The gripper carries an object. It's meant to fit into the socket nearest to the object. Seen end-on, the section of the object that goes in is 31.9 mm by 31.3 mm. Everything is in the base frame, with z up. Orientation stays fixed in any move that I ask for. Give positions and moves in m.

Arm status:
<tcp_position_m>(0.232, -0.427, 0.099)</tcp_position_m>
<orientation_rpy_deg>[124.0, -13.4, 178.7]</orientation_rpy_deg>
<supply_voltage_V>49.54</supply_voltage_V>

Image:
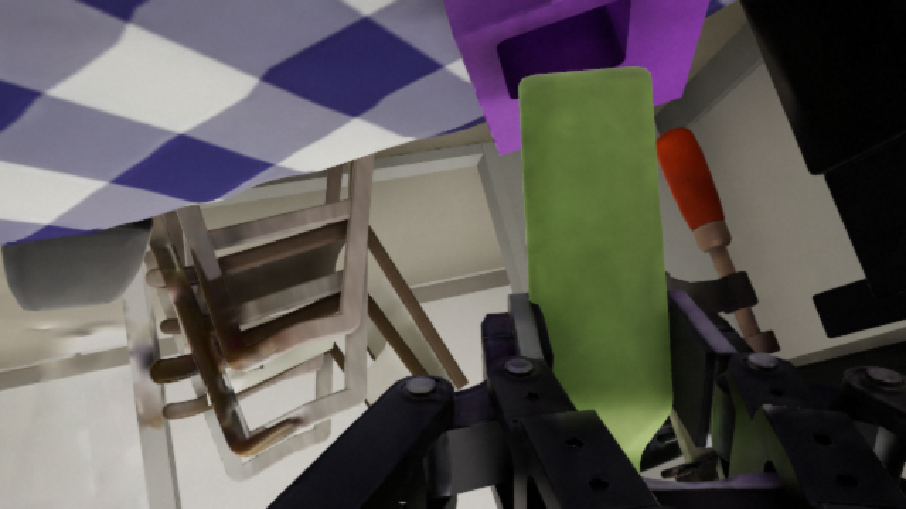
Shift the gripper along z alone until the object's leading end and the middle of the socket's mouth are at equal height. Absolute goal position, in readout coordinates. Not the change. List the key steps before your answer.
Now at (0.232, -0.427, 0.099)
Move by (0.000, 0.000, -0.012)
x: 0.232 + 0.000 = 0.232
y: -0.427 + 0.000 = -0.427
z: 0.099 - 0.012 = 0.087
=> (0.232, -0.427, 0.087)
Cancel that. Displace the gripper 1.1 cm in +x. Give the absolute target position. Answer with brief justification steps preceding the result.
Now at (0.232, -0.427, 0.099)
Move by (0.011, 0.000, 0.000)
x: 0.232 + 0.011 = 0.243
y: -0.427 + 0.000 = -0.427
z: 0.099 + 0.000 = 0.099
=> (0.243, -0.427, 0.099)
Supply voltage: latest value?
49.54 V
